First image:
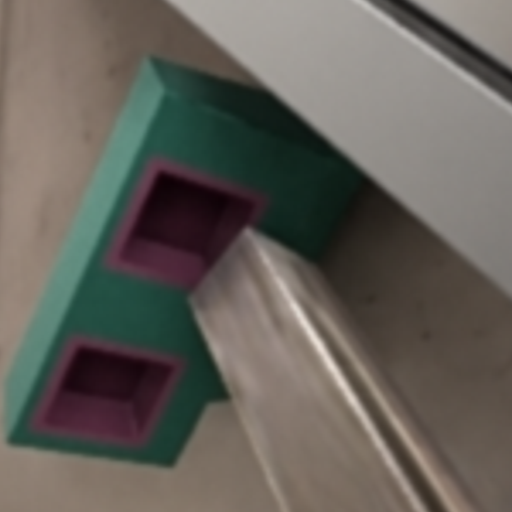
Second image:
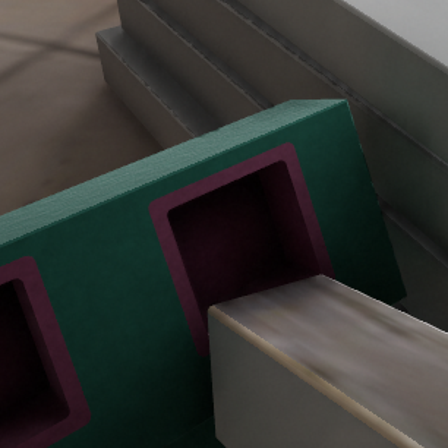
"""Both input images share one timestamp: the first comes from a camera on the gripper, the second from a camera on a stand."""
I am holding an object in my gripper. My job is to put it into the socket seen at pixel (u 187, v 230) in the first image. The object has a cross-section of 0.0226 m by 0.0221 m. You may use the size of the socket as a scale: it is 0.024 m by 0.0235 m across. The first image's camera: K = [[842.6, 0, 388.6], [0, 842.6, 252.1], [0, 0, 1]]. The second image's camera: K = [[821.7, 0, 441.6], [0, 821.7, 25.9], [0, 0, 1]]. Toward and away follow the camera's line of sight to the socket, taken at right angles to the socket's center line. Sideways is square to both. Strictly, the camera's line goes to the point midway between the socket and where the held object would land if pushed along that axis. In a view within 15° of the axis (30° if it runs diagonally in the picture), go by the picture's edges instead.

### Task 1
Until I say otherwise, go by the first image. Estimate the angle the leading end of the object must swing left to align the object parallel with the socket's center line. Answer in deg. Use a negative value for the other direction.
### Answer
-2
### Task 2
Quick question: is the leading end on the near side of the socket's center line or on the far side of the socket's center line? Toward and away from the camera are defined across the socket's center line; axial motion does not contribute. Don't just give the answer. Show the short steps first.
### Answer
The first image: leading end at (254, 283), socket at (187, 230)
The second image: leading end at (273, 353), socket at (248, 245)
Let g be the gap along the axis, d the offset away from the first image's camera, and s the offset to the right in the first image
s ≈ 8.8 mm
In the first image it looks 16.8 mm out along the axis: 0.49 g + 0.87 d - 0.04 s = 16.8
In the second image it looks 15.5 mm across the axis (down is positive): 1.0 d + 0.03 s = 15.5
Solving: g = 8.0 mm, d = 15.2 mm
Final answer: Far side
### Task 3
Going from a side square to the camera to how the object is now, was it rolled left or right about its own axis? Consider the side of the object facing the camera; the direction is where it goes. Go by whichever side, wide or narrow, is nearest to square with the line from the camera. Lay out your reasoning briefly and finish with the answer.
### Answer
Across its leading end, its midline runs from (225, 318) to (284, 247)
Square to the camera, that would run from (211, 307) to (296, 259)
So it's rolled about 26° left
Final answer: Left
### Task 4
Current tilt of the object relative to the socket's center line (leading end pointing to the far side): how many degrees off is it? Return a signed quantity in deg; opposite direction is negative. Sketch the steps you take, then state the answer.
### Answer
If it were straight, the object would be seen about 34° from end-on
It's seen about 37° from end-on
Its tail end leans 37 - 34 = 3° to the far side, so its leading end points to the near side
Final answer: -3
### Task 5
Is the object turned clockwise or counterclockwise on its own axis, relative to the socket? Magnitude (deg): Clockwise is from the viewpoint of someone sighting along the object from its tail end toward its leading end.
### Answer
Clockwise, 13°
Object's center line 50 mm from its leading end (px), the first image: (334, 424)
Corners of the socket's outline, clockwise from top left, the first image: (158, 168), (256, 202), (214, 286), (116, 259)
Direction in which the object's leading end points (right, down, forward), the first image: [-0.42, -0.50, 0.76]
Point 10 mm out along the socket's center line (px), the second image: (271, 253)
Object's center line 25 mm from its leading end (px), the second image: (347, 405)
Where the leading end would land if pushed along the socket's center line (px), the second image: (254, 343)
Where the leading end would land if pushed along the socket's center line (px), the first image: (246, 266)
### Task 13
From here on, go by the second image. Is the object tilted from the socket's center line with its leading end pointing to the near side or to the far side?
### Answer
Near side
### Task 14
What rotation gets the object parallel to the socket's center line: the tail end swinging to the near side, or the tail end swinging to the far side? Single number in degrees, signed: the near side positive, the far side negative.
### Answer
2
